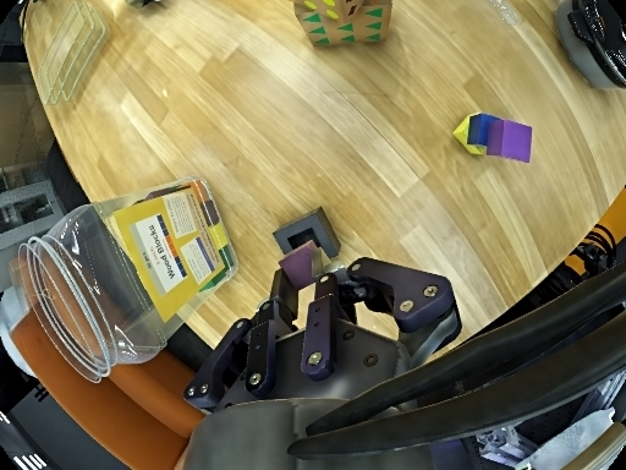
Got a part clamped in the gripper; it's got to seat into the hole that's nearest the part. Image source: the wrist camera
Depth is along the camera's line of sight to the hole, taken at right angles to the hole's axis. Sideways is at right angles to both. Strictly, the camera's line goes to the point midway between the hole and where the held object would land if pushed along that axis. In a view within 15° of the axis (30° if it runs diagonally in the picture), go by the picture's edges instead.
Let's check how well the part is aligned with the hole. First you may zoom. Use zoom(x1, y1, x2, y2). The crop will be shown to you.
zoom(250, 180, 380, 310)
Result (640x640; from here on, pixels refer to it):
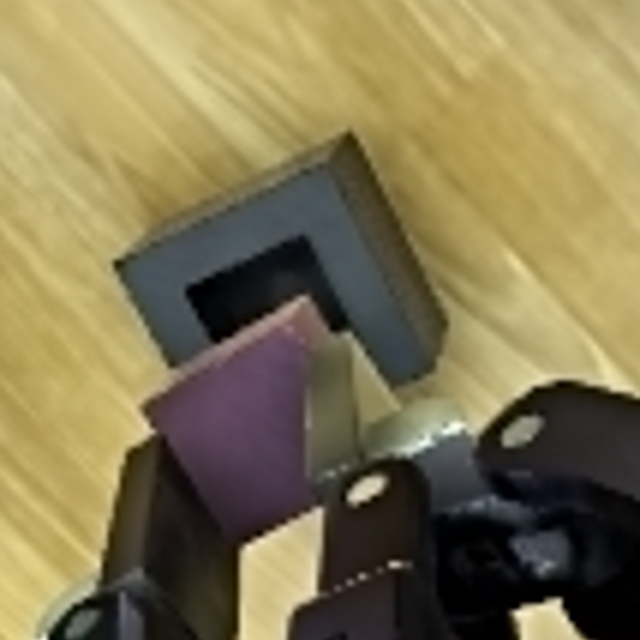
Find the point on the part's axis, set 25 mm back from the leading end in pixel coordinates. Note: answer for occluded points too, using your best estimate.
(258, 440)
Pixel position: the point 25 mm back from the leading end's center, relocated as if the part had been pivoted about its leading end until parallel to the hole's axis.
(241, 469)
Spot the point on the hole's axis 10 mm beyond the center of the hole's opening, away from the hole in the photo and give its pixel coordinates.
(262, 342)
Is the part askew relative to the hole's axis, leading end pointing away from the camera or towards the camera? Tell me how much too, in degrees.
Away, 12°
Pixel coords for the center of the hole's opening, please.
(275, 323)
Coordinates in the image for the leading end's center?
(279, 399)
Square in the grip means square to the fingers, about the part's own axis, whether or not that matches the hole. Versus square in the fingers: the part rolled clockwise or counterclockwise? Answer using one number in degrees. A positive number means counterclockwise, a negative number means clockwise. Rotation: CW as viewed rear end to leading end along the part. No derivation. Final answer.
0
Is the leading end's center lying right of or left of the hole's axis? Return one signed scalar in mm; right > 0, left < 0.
7.3
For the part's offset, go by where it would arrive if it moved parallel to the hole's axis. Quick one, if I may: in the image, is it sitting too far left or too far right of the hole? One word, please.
right
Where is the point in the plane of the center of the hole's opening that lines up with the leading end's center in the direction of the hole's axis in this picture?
(318, 327)
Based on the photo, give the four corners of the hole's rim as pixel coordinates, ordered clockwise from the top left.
(182, 289), (304, 232), (368, 357), (247, 407)
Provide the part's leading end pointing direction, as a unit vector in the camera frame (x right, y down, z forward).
[0.10, -0.14, 0.99]
